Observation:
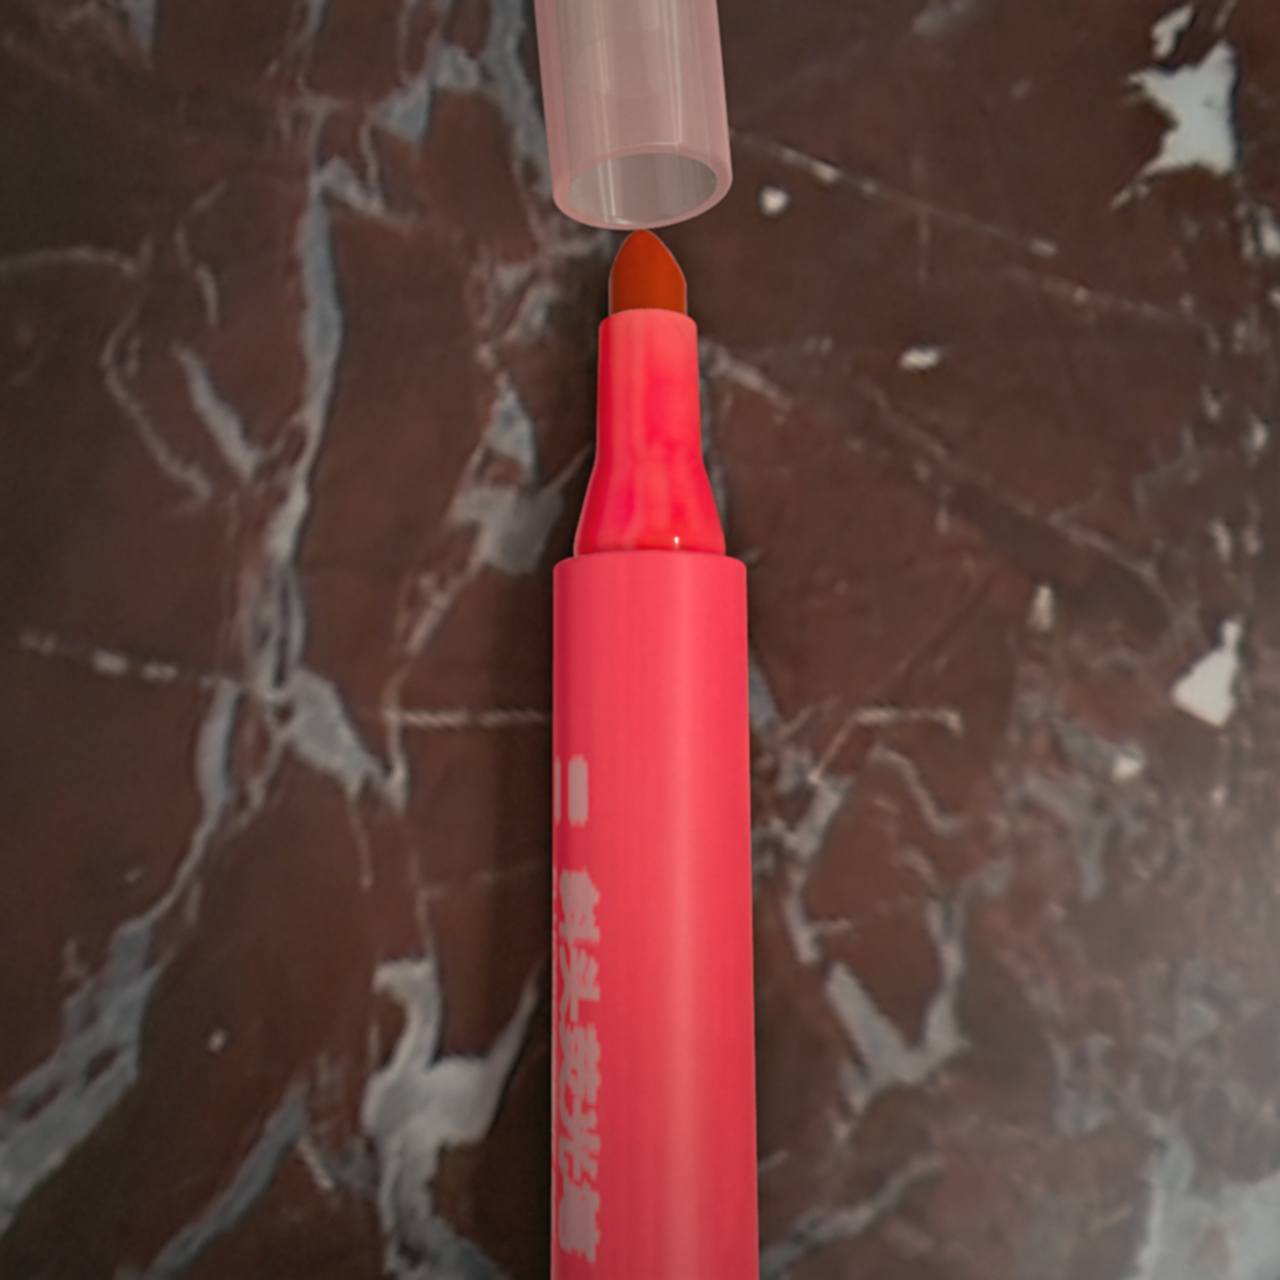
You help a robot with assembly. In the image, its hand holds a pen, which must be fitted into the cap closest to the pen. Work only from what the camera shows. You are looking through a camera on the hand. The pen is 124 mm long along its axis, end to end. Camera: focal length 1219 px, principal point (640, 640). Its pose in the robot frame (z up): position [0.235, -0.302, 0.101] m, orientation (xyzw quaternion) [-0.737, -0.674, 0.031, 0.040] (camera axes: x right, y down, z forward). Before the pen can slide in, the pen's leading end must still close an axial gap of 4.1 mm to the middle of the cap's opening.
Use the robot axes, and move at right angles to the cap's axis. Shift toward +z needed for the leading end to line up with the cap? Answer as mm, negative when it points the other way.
0.1
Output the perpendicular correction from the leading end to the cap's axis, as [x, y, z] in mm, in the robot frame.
[0.0, 0.0, 0.1]
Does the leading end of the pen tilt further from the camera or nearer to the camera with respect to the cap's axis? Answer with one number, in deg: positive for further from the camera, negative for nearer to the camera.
1
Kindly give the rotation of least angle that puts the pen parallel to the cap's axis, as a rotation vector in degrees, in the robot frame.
[0, 0, 5]
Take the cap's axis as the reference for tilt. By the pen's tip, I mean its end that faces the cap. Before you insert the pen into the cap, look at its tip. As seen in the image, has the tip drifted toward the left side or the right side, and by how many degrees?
The right side, 5 degrees
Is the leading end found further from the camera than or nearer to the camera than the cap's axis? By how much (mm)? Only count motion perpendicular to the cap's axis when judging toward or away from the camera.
further, 0.1 mm
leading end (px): (647, 240)
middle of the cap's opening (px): (642, 190)
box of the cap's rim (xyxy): [572, 155, 712, 222]
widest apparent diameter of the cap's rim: 141 px
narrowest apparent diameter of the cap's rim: 66 px
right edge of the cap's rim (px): (713, 183)
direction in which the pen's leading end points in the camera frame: [-0.01, -0.99, 0.11]
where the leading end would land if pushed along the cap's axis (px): (642, 191)
